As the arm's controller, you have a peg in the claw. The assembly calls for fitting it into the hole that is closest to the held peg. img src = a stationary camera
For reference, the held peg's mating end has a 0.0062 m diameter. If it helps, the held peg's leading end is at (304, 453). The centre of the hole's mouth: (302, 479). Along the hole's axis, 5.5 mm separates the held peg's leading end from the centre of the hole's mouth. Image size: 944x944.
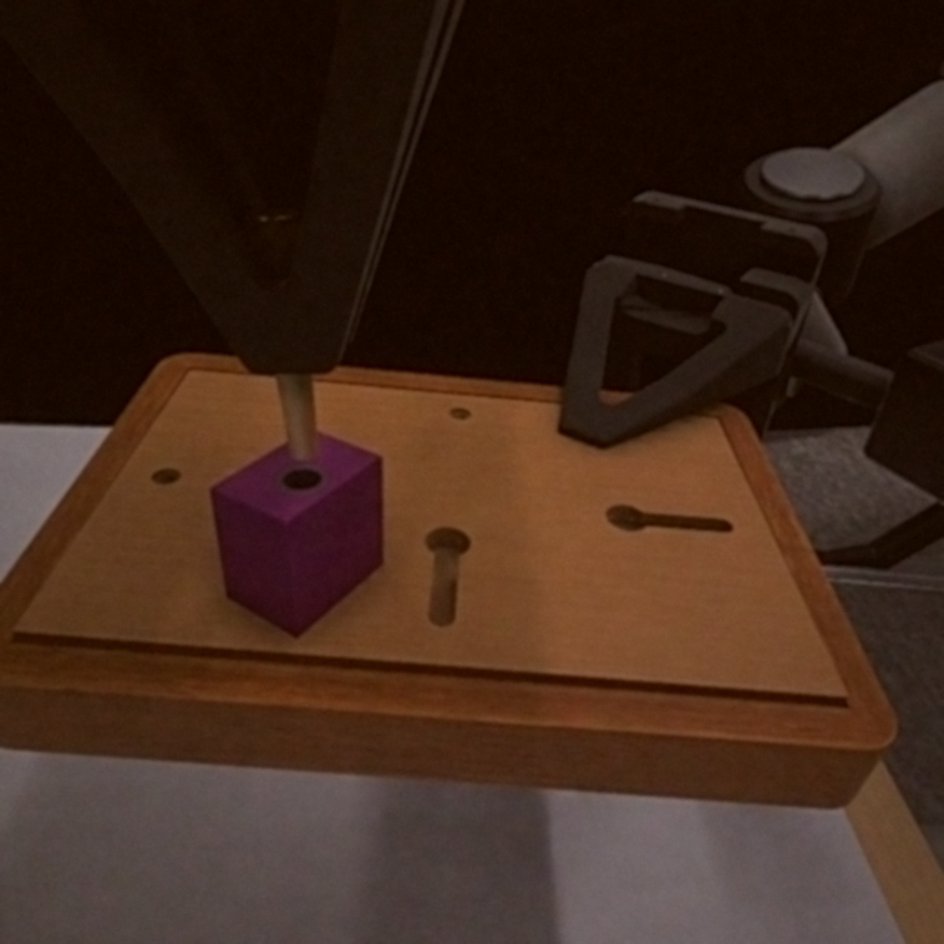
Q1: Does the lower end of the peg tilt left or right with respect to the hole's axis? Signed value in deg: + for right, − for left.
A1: 3.0

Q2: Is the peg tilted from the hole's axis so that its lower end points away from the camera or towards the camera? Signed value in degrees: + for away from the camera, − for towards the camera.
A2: -5.4

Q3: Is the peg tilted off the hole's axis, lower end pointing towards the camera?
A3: Yes

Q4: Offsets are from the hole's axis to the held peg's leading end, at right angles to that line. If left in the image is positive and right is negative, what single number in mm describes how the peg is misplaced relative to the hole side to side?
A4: -0.8 mm

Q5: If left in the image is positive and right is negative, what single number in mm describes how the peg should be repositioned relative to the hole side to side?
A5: +0.8 mm

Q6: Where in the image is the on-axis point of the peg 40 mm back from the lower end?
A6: (272, 218)

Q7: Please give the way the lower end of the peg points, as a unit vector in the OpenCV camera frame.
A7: [0.02, 0.88, 0.48]

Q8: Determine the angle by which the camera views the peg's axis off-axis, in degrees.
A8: 63.9°

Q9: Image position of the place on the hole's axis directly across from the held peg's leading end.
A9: (300, 453)

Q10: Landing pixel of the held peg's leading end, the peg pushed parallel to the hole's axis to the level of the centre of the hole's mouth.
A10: (306, 479)
